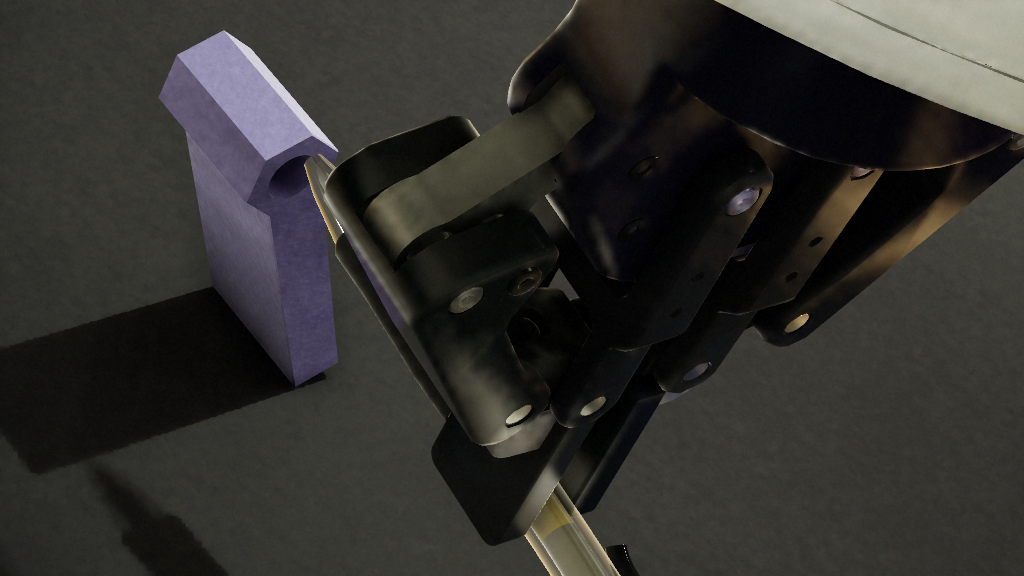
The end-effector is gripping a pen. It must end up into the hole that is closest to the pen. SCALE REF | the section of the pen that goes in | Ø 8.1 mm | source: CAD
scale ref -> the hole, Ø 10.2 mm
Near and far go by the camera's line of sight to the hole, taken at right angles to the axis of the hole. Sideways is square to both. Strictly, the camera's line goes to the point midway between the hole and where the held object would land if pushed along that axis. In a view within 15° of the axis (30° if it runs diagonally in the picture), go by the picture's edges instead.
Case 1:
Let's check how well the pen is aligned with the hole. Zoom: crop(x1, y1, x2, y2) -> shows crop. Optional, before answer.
crop(250, 80, 390, 220)
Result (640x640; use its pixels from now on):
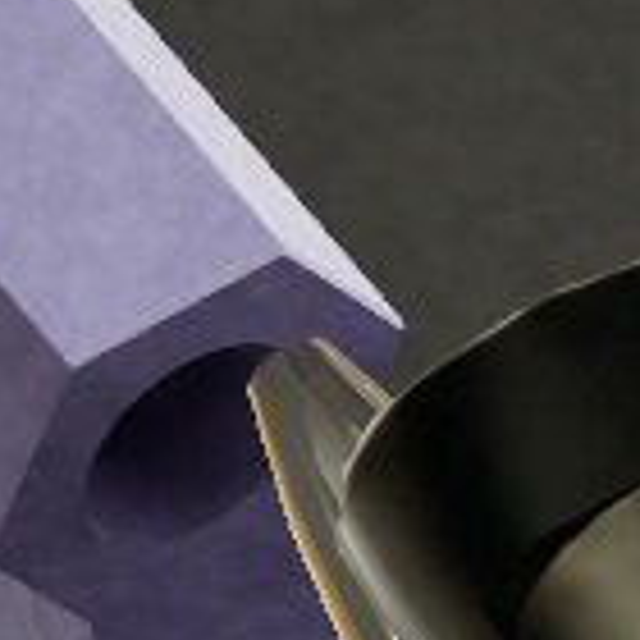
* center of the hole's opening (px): [195, 445]
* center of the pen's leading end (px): [288, 368]
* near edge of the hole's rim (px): [147, 389]
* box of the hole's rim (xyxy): [83, 342, 307, 547]
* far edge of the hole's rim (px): [243, 500]
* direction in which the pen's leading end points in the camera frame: [-0.52, -0.77, 0.38]
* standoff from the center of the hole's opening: 1.1 mm
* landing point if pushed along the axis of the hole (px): [273, 350]
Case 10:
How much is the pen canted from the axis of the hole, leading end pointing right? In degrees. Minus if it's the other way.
6
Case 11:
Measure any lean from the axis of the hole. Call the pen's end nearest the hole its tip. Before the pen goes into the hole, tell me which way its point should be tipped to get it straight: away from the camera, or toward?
Away
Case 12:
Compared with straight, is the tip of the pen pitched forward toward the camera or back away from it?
The tip is pitched forward toward the camera.
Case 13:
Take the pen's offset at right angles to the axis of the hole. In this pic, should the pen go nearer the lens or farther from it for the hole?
Farther
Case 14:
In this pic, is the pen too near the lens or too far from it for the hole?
Too near
